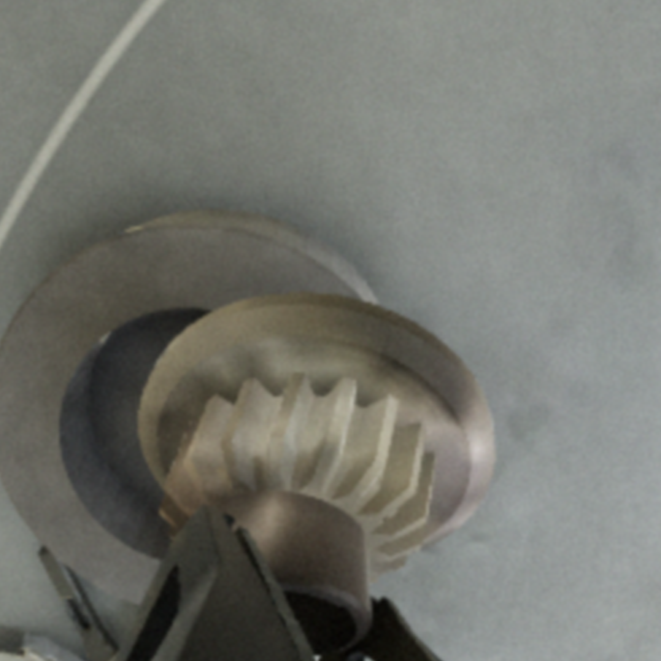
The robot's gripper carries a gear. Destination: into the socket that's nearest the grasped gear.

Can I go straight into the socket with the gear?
Not yet. Swing the gear's tail end 21° nearer to the camera, pivoting on its leading end. Shift the gear 30.2 mm to the left and 27.4 mm further from the camera. Then guide it straight in.
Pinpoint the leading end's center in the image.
(315, 443)
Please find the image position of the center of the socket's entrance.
(190, 450)
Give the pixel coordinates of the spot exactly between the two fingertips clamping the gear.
(282, 573)
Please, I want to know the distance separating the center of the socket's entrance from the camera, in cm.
18.1 cm
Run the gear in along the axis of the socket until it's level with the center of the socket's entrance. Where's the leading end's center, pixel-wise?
(316, 390)
